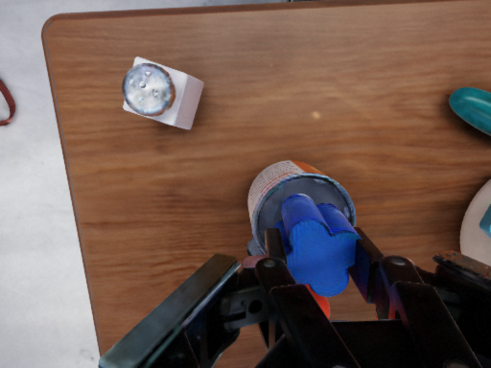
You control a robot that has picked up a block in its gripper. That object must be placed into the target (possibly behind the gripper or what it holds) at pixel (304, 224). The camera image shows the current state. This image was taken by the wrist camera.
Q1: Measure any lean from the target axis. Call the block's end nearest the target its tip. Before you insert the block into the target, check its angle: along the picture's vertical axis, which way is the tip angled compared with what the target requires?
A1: Up

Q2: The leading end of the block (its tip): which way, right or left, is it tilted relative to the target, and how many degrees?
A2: Right, 3.6°

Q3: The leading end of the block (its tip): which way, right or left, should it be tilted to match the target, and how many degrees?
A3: Left, 3.6°

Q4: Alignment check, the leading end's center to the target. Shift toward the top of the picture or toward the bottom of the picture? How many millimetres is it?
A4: Down, 0.4 mm
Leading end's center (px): (305,226)
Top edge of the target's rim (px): (306,178)
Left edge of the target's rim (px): (257,225)
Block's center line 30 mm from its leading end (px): (315,249)
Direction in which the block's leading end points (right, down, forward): [0.02, -0.27, 0.96]
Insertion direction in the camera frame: [-0.04, -0.21, 0.98]
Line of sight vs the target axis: 23.5°
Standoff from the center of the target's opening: 4.1 mm
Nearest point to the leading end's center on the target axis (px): (305,226)
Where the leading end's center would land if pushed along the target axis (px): (304,223)
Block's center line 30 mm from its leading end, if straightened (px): (319,246)
